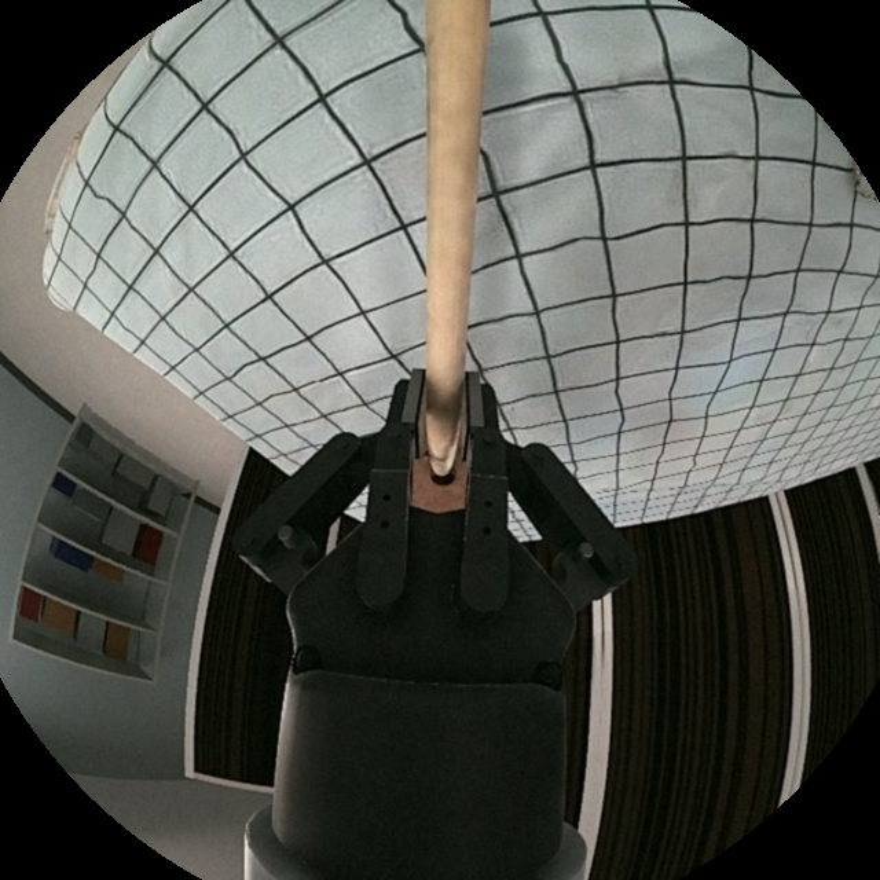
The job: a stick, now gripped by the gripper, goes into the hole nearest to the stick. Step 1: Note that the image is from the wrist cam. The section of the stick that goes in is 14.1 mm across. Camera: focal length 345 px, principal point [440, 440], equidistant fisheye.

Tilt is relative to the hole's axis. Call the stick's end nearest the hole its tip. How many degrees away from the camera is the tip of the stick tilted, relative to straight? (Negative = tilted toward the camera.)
-4°
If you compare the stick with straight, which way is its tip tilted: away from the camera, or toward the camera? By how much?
Toward the camera, 4 degrees
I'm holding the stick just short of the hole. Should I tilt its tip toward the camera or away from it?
Away from the camera.
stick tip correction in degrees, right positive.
2
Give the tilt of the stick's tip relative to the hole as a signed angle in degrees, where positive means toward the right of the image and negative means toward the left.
-2°
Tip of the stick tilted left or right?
Left
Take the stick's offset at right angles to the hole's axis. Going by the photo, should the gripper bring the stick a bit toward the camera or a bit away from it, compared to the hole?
A bit toward the camera, 2.3 mm.
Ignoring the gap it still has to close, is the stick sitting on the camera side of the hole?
No
